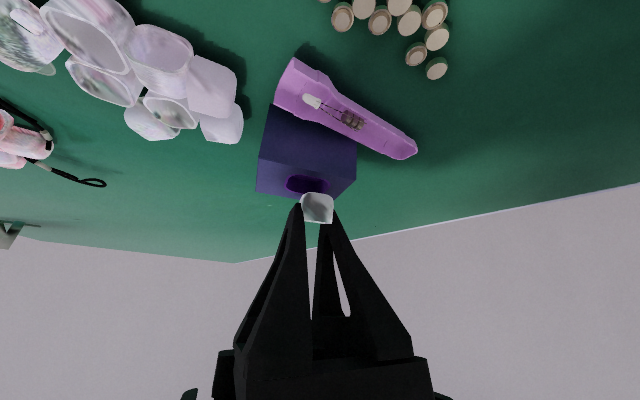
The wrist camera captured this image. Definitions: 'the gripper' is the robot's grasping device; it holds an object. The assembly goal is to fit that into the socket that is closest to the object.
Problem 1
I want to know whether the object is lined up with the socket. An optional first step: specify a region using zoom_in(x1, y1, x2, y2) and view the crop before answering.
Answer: zoom_in(260, 150, 360, 250)
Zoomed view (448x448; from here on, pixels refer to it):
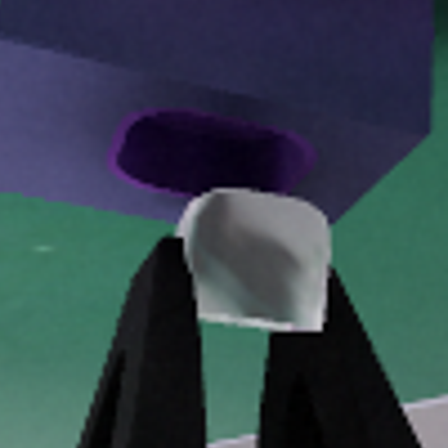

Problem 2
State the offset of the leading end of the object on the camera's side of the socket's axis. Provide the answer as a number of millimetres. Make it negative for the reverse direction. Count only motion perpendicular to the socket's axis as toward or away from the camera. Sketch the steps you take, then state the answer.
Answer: Leading end at [257, 201], socket at [209, 161]
Gap along the axis ≈ 2.4 mm
Pushed straight in, it lands at [258, 185]
Its miss has a component of 19.6 px away from the camera
Scale that way ≈ 3.2 px/mm
Offset = 19.6 / 3.2 = 6.1 mm
So: -6.1

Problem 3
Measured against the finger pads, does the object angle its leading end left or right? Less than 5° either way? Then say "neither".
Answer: neither

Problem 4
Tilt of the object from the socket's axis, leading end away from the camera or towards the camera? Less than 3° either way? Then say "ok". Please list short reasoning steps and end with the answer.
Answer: Leading end at [257, 201]
10 mm back along its center line: [247, 273]
If it were straight, that would be at [251, 270]
The difference has a component of 5.8 px away from the camera
At about 2.51 px/mm, that's 5.8 / 2.51 = 2.3 mm
Its back end leans asin(2.3 / 10) = 13° that way, so its leading end points towards the camera
So: towards
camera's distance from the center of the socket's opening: 12.3 cm
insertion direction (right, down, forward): [0.07, -0.92, 0.38]
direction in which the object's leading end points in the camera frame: [0.13, -0.98, 0.16]
